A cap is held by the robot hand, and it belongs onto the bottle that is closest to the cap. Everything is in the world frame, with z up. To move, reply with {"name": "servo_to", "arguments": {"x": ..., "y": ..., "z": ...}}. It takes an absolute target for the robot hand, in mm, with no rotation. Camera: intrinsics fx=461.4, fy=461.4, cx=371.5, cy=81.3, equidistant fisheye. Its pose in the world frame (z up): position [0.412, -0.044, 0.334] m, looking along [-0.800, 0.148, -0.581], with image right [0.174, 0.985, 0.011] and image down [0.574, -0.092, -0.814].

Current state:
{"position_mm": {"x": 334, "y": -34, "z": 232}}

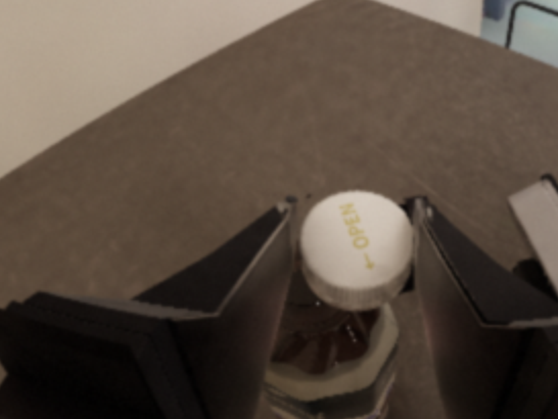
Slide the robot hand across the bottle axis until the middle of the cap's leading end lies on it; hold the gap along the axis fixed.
{"name": "servo_to", "arguments": {"x": 328, "y": -49, "z": 232}}

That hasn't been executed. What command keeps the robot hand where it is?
{"name": "servo_to", "arguments": {"x": 334, "y": -34, "z": 232}}
